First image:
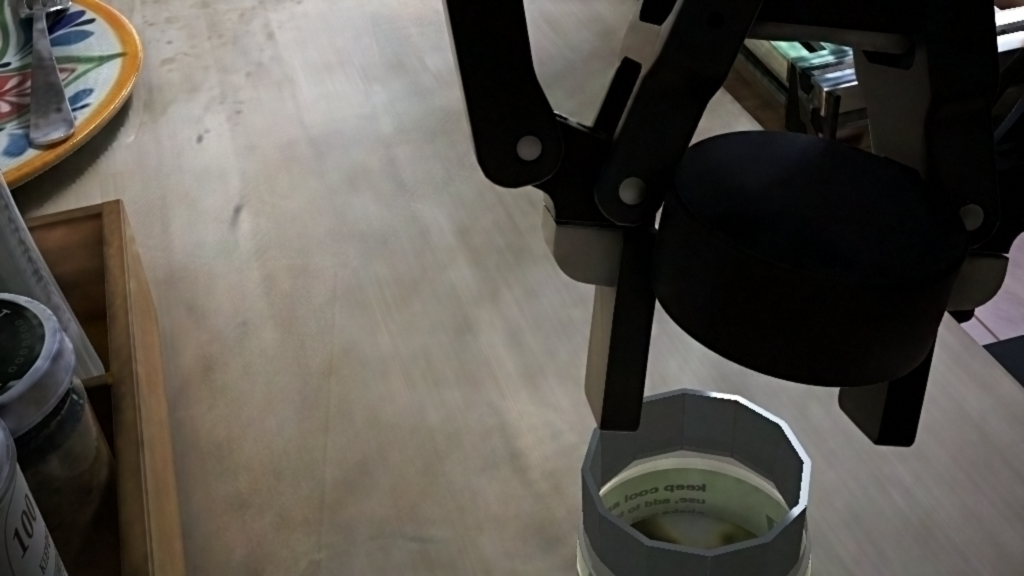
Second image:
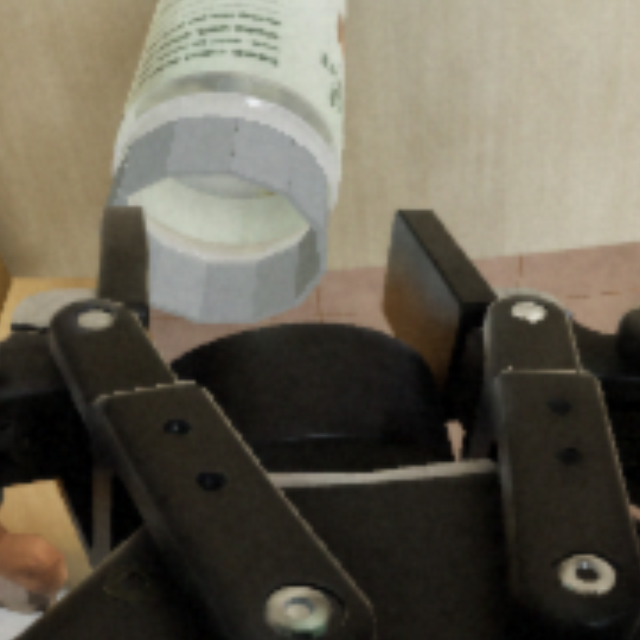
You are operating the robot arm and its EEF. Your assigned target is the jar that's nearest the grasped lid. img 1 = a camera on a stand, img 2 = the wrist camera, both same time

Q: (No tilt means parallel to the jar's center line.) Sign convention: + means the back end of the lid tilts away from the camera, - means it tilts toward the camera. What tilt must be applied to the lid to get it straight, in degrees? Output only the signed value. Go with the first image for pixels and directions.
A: -4.2
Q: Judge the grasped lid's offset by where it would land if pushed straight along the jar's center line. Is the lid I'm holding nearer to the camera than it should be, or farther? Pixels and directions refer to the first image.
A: It's farther than it should be.
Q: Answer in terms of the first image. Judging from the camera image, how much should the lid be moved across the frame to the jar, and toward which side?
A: 13.8 mm toward the left
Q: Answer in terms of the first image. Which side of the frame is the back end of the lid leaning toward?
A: Right
